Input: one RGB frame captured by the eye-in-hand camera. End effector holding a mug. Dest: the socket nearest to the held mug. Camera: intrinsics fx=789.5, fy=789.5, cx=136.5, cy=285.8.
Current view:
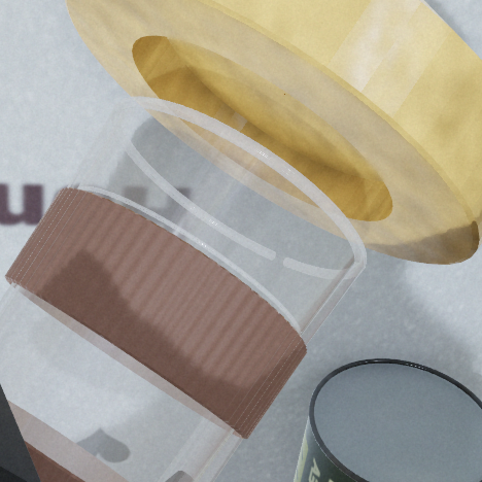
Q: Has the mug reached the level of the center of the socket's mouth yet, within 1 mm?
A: no
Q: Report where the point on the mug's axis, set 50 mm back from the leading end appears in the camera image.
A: [123, 359]
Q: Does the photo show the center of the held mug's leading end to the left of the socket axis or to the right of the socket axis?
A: right
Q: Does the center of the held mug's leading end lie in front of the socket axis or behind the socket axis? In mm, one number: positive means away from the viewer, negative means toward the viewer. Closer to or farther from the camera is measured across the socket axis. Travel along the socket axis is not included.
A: 4.5
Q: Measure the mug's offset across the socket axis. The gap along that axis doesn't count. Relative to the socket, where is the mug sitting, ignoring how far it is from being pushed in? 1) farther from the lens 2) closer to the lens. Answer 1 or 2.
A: 1
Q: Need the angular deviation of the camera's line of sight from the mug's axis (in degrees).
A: 73.0 deg
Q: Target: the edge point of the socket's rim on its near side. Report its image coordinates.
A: [284, 91]
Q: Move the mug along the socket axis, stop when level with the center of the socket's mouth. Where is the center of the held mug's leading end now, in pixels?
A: [265, 146]
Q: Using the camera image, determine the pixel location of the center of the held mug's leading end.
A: [236, 190]
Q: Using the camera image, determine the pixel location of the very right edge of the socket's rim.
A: [384, 219]
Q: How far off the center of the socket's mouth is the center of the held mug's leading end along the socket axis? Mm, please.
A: 13.0 mm
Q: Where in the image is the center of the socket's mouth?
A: [257, 134]
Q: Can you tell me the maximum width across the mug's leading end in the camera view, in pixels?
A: 297 px
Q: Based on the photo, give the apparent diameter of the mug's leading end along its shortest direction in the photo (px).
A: 89 px
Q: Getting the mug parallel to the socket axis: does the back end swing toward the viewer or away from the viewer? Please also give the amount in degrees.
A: away, 5.5 deg
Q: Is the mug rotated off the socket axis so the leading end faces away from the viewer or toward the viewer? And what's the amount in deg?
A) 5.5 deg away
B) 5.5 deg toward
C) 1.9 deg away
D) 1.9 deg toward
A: A
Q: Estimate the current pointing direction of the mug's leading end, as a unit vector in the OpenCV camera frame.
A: [0.55, -0.82, 0.13]
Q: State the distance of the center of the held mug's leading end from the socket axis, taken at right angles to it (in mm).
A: 5.5 mm
